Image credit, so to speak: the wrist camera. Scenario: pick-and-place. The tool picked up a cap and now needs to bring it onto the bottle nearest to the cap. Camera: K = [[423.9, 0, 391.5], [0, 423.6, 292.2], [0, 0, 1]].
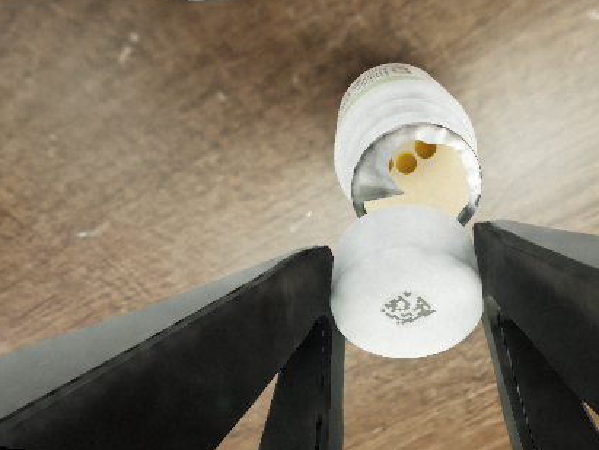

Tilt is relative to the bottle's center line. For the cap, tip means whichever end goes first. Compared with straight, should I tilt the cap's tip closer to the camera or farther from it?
Farther from the camera.

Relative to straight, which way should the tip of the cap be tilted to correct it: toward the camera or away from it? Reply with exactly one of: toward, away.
away

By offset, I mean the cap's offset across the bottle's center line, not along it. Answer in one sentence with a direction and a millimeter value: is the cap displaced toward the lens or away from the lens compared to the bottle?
It is displaced 11.9 mm away from the lens.

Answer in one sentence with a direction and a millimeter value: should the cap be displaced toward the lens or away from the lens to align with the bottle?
It should be displaced 11.9 mm toward the lens.

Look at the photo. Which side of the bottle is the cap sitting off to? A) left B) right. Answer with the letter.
A

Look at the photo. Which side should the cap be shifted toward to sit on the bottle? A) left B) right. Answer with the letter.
B

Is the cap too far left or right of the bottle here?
left

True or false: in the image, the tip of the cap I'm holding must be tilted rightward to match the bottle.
False
